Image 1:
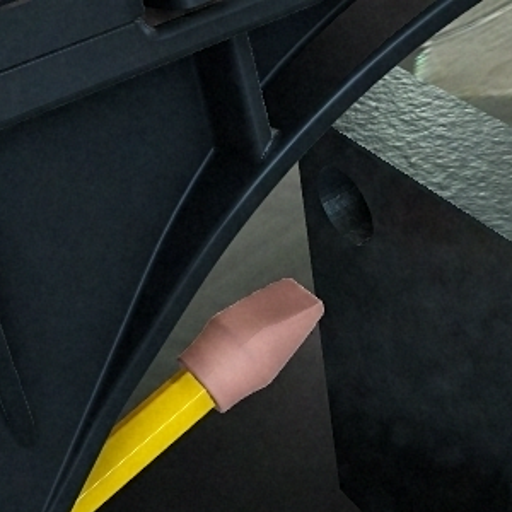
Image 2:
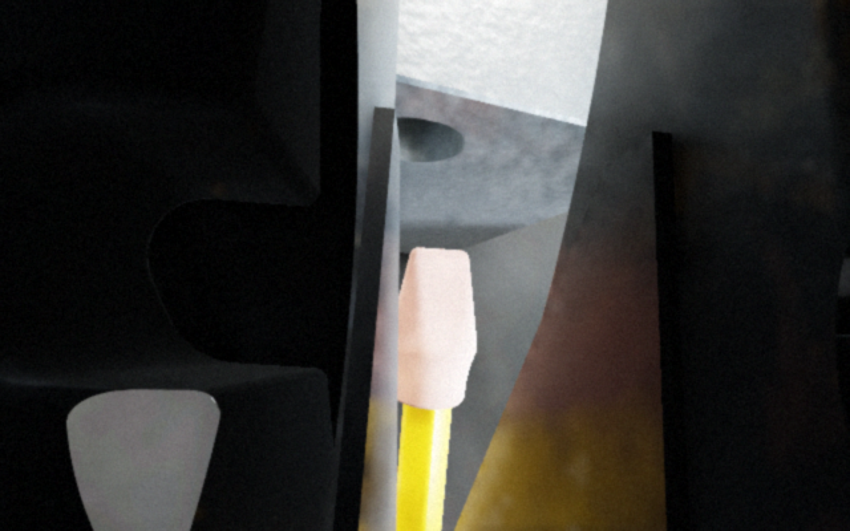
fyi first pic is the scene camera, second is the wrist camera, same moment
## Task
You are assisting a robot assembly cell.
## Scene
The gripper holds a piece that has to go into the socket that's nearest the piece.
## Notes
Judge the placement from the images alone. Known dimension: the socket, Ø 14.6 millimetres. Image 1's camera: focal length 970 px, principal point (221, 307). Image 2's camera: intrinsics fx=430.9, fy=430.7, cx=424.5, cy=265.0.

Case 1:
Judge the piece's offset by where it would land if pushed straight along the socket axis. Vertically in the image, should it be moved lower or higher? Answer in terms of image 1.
Higher
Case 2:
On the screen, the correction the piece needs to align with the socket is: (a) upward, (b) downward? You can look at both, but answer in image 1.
(a) upward
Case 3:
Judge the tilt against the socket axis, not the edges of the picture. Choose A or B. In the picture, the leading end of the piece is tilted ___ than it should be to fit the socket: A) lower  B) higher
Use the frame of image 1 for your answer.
B
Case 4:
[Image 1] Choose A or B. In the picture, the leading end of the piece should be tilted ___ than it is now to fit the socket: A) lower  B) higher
A
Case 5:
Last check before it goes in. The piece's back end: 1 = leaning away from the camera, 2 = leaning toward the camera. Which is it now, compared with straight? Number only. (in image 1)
1
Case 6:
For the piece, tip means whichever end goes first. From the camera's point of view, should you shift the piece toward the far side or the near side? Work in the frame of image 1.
The far side
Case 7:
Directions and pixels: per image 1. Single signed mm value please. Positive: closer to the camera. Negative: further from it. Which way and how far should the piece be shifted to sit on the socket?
-0.7
